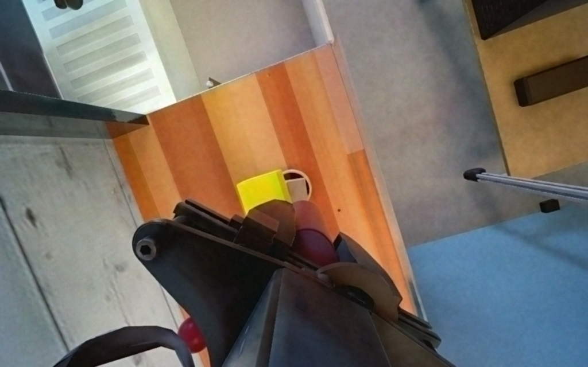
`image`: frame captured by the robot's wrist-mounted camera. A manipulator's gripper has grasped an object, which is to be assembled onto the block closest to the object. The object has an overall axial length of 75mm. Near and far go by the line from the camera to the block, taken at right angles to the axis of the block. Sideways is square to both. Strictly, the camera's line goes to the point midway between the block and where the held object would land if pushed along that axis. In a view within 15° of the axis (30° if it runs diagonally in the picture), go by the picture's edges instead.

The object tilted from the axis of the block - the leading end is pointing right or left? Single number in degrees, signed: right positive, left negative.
-3
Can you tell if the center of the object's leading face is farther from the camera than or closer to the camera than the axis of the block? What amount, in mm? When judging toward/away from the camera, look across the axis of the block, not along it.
10 mm closer
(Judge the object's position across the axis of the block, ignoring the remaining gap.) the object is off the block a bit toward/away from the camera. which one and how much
toward, 10 mm
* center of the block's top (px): [269, 220]
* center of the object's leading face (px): [302, 220]
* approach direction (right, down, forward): [0.08, -0.13, 0.99]
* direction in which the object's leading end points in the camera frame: [0.02, -0.13, 0.99]
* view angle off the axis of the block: 18°
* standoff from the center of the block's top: 3 mm
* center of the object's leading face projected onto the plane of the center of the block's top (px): [303, 219]
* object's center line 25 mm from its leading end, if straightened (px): [300, 231]
